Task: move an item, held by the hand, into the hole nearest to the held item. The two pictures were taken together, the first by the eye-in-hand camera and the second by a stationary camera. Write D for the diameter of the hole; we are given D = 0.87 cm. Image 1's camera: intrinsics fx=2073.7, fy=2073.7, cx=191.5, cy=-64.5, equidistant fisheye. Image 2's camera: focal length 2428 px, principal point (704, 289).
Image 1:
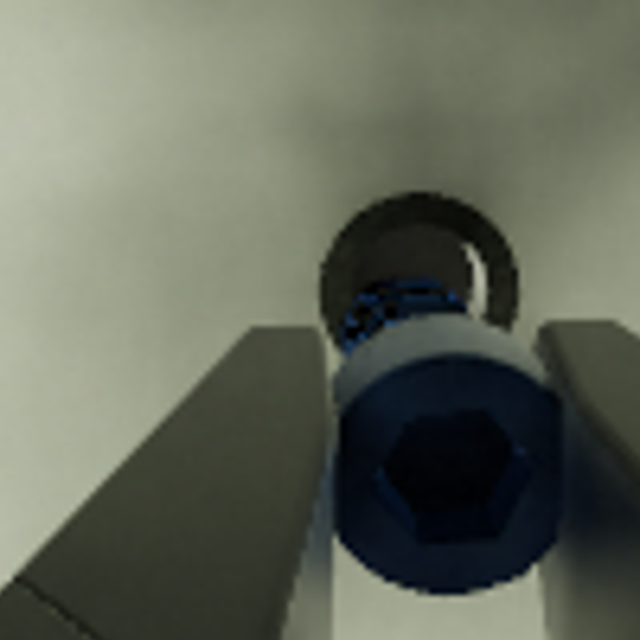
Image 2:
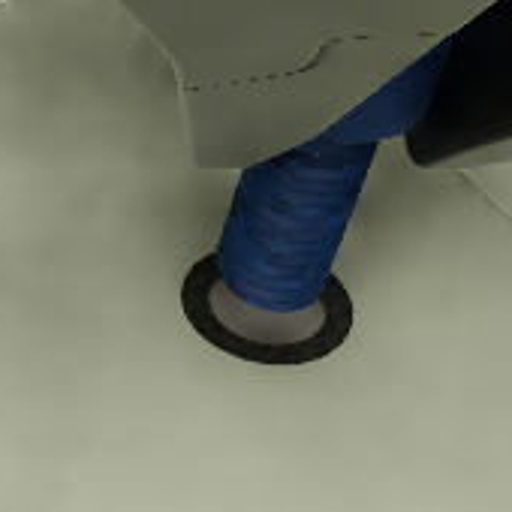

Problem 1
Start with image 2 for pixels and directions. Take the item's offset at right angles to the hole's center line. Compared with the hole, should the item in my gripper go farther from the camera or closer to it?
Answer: It should go farther from the camera.

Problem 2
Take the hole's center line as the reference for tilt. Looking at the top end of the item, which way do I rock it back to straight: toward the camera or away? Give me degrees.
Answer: Away from the camera, 6°

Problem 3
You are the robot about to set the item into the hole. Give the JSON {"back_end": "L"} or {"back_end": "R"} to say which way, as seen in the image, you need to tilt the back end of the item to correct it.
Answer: {"back_end": "L"}

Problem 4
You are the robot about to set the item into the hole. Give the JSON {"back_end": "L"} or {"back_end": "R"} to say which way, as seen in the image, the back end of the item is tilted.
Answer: {"back_end": "R"}

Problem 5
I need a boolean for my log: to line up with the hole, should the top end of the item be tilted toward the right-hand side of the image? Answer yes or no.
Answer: no
